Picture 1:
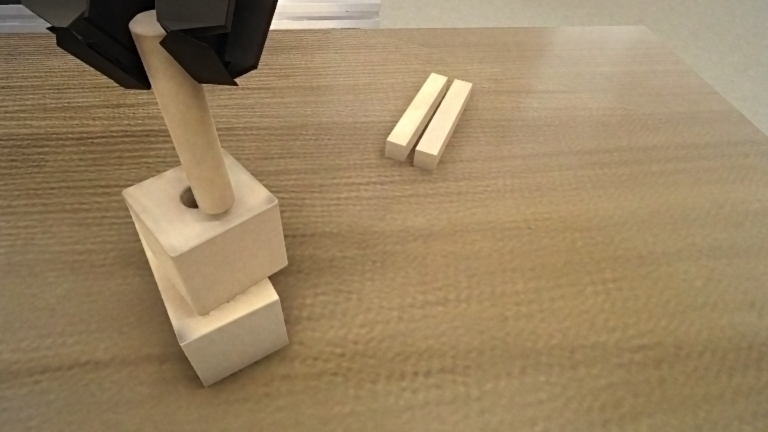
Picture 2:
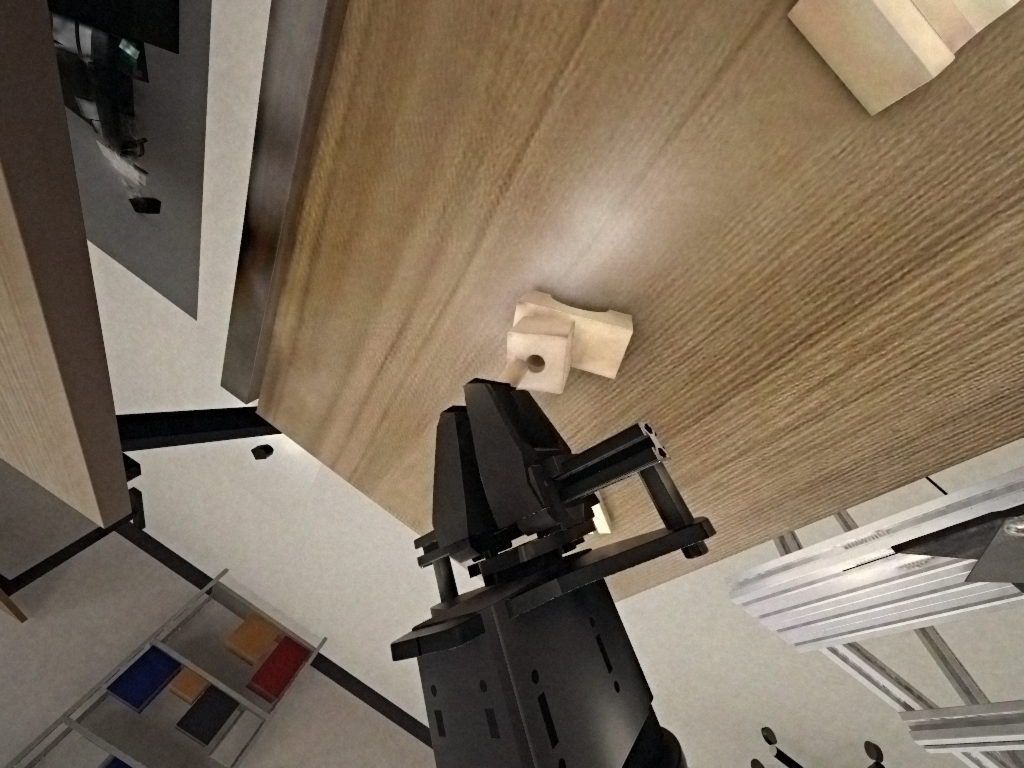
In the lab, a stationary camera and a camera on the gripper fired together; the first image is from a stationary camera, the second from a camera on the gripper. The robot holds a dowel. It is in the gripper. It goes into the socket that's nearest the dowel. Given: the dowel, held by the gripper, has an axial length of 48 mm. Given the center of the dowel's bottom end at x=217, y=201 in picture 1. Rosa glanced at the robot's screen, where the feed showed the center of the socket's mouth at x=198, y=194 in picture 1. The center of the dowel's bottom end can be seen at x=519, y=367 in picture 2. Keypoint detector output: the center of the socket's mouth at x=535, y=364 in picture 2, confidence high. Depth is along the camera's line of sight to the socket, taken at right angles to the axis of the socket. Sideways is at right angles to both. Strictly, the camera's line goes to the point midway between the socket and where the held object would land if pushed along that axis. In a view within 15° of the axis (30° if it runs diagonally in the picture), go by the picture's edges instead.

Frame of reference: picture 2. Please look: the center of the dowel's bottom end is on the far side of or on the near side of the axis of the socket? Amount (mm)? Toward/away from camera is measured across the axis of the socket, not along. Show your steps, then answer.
Picture 2: leading end at x=519, y=367, socket at x=535, y=364
Picture 1: leading end at x=217, y=201, socket at x=198, y=194
Let g be the gap along the axis, d the offset away from picture 2's camera, and s the offset to the right in picture 2
s ≈ -6.0 mm
In picture 2 it looks 5.1 mm out along the axis: 0.45 g + 0.89 d + 0.04 s = 5.1
In picture 1 it looks -3.0 mm out along the axis: 0.74 g - 0.14 d + 0.66 s = -3.0
Solving: g = 2.2 mm, d = 4.9 mm
Final answer: far side, 4.9 mm
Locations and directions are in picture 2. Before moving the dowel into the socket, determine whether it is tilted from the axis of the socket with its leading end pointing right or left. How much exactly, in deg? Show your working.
Leading end at x=519, y=367
10 mm back along its center line: x=513, y=375
If it were straight, that would be at x=513, y=375
The difference has a component of 0.3 px left
At about 2.17 px/mm, that's 0.3 / 2.17 = 0.1 mm
Its tail end leans asin(0.1 / 10) = 1° that way, so its leading end points right
Final answer: right, 1°
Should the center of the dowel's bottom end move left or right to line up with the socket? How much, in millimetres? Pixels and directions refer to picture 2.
right, 6.0 mm
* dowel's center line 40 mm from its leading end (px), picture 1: x=169, y=59
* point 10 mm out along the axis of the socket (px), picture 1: x=189, y=166
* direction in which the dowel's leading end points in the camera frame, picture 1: [-0.05, 0.66, 0.75]
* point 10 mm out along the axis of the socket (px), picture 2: x=530, y=372
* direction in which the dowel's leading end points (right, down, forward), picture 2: [0.29, -0.43, 0.85]
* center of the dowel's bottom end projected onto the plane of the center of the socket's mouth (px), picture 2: x=520, y=365
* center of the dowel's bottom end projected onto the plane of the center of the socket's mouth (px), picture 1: x=218, y=207
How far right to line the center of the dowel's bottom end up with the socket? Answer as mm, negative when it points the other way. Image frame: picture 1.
-3.7
